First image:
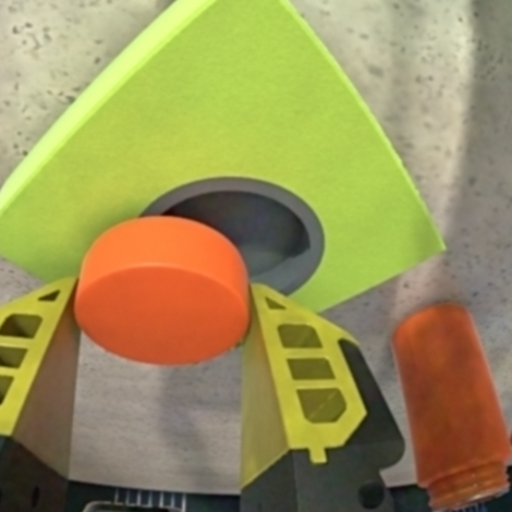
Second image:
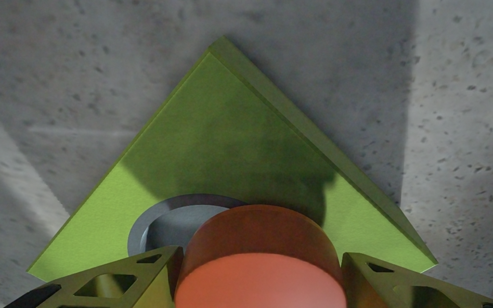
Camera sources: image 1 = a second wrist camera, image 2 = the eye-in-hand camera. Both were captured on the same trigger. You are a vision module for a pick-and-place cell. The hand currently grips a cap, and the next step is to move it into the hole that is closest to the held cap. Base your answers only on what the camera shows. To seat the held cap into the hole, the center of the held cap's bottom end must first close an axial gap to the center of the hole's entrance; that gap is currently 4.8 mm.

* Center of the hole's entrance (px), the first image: (227, 255)
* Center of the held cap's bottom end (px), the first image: (164, 276)
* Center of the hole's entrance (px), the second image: (209, 260)
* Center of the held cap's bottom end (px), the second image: (260, 260)
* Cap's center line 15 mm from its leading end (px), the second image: (259, 301)
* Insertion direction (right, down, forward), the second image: [0.04, -0.46, 0.88]
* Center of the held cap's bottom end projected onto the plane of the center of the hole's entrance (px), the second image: (260, 249)
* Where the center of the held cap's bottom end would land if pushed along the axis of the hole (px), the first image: (166, 264)
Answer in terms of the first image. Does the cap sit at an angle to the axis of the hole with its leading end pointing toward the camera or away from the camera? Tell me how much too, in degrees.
Away, 1°
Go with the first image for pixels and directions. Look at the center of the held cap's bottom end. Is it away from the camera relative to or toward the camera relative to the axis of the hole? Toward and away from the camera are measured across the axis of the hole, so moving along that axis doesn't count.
Away
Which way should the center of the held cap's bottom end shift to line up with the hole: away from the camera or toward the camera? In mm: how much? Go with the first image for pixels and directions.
Toward, 5 mm
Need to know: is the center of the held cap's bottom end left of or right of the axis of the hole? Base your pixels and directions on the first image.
Left
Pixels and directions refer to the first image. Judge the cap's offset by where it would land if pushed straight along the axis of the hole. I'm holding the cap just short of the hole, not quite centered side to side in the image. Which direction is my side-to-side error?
Leftward.
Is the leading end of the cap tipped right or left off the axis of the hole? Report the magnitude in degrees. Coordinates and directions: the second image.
0°
